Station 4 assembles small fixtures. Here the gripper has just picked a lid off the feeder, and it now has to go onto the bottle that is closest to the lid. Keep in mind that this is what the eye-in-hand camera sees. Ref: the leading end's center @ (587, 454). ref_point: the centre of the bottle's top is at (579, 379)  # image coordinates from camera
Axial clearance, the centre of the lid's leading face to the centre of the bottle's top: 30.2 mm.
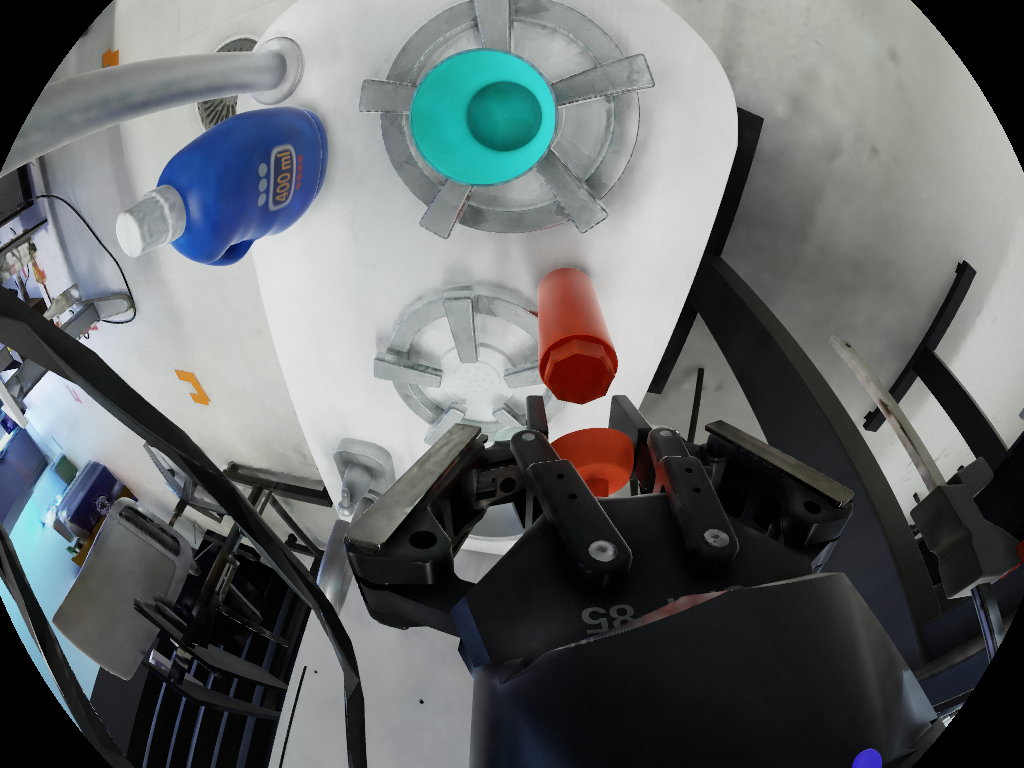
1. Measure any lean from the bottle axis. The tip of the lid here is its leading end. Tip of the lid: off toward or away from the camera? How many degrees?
Toward, 7.4°

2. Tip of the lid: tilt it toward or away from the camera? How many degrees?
Away, 7.4°

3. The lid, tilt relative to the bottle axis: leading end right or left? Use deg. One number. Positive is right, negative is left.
-5.1

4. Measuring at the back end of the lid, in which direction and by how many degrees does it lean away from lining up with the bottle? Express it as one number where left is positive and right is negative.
-5.1°

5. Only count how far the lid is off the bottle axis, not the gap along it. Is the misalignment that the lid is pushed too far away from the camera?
Yes

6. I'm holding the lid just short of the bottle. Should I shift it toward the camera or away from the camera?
I should shift it toward the camera.
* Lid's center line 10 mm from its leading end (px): (591, 477)
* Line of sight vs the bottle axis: 39.6 degrees
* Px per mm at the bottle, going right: 2.4
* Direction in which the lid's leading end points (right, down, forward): [-0.02, -0.73, 0.68]
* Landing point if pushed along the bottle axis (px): (584, 401)
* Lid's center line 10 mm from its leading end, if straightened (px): (588, 475)
